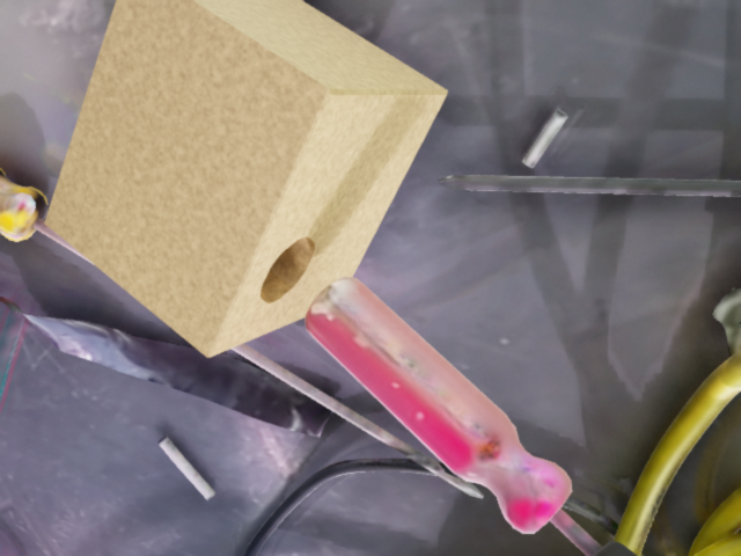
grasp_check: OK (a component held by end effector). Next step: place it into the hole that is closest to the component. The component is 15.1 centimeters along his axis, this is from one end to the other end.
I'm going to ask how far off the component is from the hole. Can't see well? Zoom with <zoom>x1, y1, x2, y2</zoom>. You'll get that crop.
<zoom>130, 126, 560, 556</zoom>
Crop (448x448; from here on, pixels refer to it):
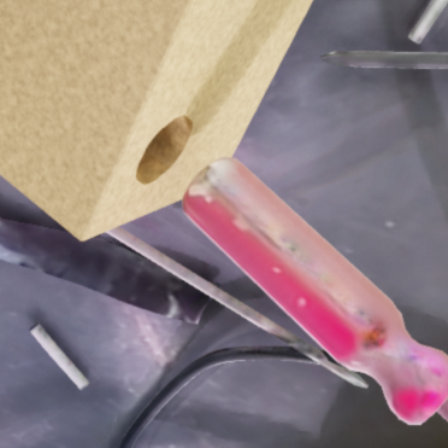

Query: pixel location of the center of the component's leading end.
(200, 176)

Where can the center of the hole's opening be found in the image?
(165, 150)

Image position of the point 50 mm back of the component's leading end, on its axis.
(373, 339)

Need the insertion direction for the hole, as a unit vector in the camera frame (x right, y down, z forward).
[-0.77, -0.56, 0.30]

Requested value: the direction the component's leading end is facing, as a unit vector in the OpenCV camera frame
[-0.71, -0.64, 0.29]

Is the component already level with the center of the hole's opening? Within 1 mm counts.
No

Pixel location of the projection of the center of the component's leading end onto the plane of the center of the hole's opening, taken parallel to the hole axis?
(171, 155)

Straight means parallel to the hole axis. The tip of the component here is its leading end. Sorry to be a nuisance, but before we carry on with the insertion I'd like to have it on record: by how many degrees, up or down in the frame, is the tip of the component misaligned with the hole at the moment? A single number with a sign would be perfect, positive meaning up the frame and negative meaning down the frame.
+6°

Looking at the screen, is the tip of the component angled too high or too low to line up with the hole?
Too high

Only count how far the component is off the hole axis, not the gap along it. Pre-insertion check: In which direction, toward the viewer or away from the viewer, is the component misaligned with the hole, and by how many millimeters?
Away from the viewer, 5.0 mm

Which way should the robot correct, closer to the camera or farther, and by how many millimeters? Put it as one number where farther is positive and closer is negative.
-5.0 mm

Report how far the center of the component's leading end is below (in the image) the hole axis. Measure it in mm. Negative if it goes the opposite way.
0.0
